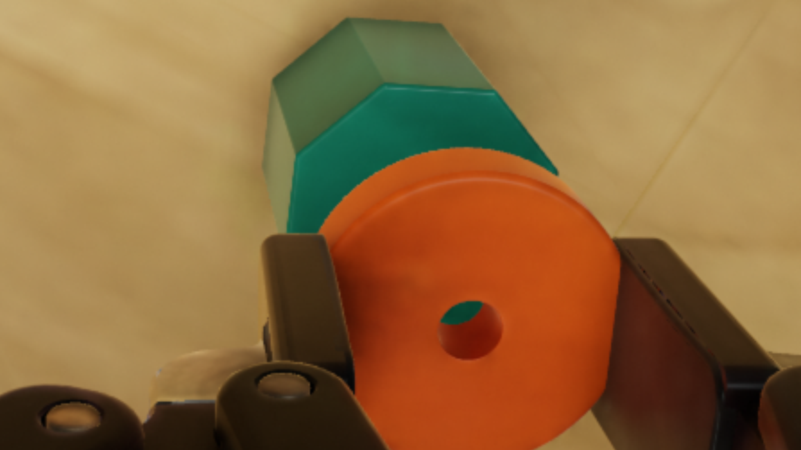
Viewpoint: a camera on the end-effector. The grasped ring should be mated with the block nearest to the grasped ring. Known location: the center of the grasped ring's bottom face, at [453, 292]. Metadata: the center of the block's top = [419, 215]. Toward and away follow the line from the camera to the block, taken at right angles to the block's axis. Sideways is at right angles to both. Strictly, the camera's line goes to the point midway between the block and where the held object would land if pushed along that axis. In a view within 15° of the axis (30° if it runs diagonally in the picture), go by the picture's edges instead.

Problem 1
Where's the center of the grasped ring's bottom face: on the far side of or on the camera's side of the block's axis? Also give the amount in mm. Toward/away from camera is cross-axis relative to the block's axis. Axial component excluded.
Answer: Camera's side, 3.0 mm
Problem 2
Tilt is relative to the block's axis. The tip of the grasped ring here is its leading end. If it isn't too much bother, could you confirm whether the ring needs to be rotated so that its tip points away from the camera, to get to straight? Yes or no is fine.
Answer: No
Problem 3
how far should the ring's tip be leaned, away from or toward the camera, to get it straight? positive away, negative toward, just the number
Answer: -2°
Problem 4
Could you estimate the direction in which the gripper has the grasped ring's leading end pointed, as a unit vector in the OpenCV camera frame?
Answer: [-0.01, -0.35, 0.94]
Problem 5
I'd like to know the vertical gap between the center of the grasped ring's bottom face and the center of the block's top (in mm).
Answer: 30.9 mm
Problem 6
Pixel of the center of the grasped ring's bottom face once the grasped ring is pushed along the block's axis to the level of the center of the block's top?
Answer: [407, 199]
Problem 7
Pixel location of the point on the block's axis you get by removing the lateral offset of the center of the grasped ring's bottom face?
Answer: [467, 310]
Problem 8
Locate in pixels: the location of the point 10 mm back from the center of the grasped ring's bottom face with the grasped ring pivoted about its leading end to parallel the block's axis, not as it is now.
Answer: [471, 329]
